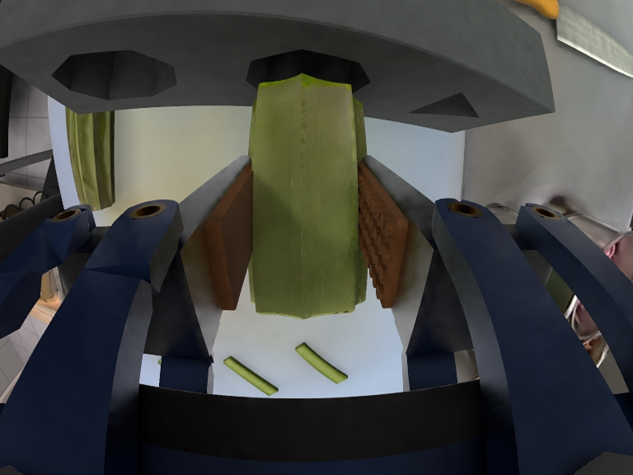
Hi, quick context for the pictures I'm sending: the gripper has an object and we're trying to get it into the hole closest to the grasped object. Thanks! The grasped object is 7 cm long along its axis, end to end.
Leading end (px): x=305, y=99
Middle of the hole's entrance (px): x=305, y=79
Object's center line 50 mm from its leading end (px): x=305, y=243
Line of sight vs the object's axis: 64°
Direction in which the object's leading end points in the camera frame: [0.00, -1.00, -0.01]
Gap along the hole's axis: 8 mm
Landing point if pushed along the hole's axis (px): x=305, y=79

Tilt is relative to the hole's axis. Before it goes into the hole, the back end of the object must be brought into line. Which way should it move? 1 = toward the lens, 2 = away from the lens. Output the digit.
2

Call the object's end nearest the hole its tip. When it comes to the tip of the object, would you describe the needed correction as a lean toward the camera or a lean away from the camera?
Toward

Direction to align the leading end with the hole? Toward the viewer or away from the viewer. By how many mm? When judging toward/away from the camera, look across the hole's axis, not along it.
0 mm

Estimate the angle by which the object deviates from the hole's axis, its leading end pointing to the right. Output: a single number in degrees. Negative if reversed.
0
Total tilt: 7°
